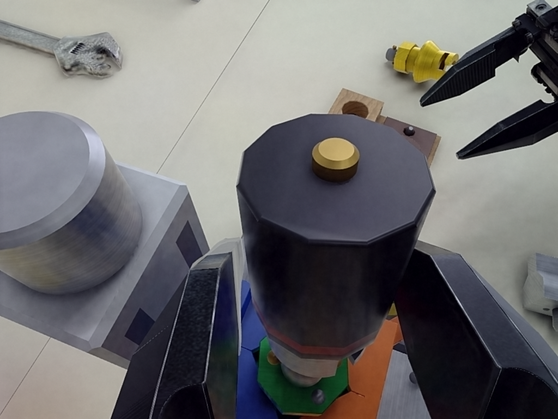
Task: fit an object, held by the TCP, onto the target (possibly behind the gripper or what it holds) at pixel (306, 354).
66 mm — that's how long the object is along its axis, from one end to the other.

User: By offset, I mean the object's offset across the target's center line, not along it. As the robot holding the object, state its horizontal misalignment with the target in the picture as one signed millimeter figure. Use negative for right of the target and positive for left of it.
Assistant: -3 mm
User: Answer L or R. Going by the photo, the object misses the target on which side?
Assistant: R
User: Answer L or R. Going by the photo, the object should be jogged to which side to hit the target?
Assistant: L
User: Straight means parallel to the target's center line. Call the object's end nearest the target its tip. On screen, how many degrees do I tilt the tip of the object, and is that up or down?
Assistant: 12°, up
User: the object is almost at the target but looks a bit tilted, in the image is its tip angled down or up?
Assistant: its tip is angled down.
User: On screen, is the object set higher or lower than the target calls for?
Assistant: higher
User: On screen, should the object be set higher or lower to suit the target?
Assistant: lower
